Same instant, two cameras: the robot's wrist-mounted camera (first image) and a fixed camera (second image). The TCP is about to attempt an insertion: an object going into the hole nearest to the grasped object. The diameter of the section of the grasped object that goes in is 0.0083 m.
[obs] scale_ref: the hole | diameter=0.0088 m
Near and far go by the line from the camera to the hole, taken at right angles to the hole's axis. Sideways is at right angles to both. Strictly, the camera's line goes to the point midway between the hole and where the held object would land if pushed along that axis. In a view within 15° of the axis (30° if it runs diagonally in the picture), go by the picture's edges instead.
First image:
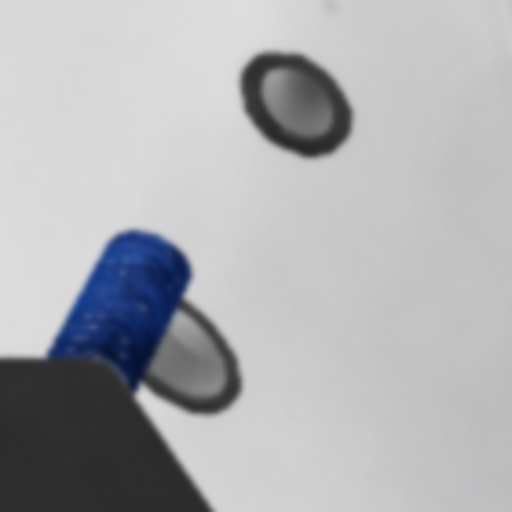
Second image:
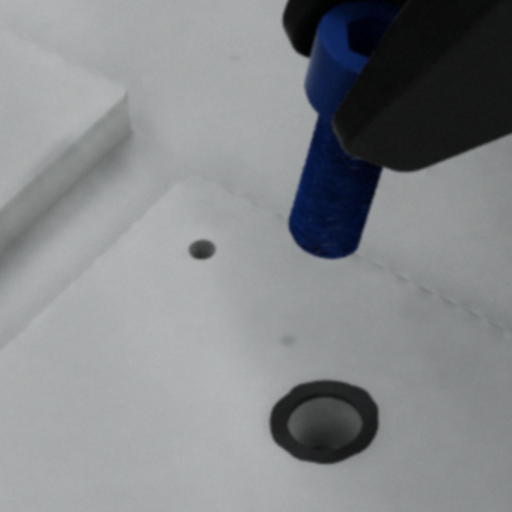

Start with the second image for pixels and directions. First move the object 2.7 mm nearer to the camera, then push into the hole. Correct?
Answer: Not yet. Tilt the object's back end 12 degrees to the left and 2 degrees nearer to the camera, pivoting on its leading end. Then make that move, and slide it straight in.
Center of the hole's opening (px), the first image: (294, 105)
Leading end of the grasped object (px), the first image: (149, 259)
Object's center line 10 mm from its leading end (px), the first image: (106, 340)
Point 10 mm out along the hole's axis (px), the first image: (243, 157)
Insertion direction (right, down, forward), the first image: [0.62, -0.58, 0.53]
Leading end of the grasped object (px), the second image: (323, 233)
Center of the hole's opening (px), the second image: (324, 421)
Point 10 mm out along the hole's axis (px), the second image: (323, 365)
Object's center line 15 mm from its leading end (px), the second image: (351, 133)
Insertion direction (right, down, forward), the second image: [0.06, 0.68, 0.73]
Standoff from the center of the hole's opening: 29.2 mm
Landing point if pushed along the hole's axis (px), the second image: (328, 403)
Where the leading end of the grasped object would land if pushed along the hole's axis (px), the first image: (311, 94)
